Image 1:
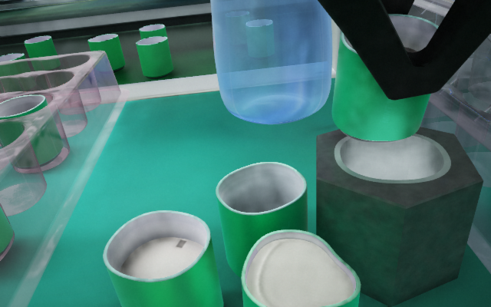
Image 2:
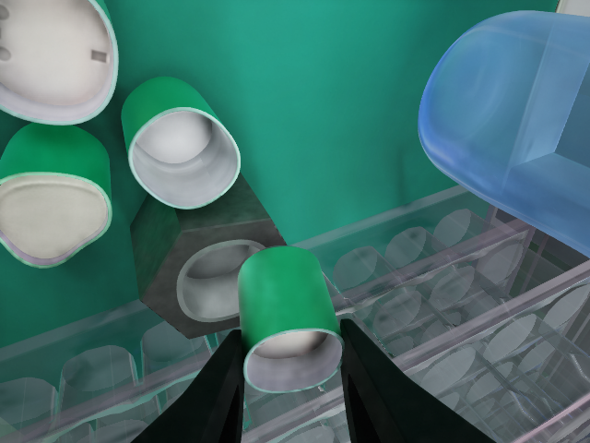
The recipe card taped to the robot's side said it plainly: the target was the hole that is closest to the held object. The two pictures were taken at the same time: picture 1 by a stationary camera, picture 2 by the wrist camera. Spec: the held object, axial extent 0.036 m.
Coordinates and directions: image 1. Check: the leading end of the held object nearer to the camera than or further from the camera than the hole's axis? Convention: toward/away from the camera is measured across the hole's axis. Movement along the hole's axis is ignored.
further
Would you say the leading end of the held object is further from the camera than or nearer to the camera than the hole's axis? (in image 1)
further
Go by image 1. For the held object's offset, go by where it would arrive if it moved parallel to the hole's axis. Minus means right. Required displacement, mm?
-6.5 mm
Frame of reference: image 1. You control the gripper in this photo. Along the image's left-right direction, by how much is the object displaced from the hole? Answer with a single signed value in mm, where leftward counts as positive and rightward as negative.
+6.5 mm
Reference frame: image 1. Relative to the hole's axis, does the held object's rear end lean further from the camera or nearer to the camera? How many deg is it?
nearer, 13°
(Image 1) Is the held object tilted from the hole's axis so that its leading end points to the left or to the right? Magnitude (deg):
left, 6°
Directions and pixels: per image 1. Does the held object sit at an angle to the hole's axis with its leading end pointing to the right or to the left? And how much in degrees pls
left, 6°
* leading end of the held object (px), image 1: (373, 123)
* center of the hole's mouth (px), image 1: (389, 154)
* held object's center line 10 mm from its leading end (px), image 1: (377, 101)
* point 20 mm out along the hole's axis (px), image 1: (396, 98)
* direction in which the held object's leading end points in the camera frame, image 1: [0.07, 0.71, 0.70]
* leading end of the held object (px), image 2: (277, 271)
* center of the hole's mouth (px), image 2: (227, 283)
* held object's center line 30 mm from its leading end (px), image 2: (291, 346)
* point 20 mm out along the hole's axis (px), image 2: (245, 327)
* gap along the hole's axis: 2.9 mm
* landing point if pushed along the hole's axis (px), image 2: (274, 266)
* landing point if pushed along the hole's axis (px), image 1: (372, 130)
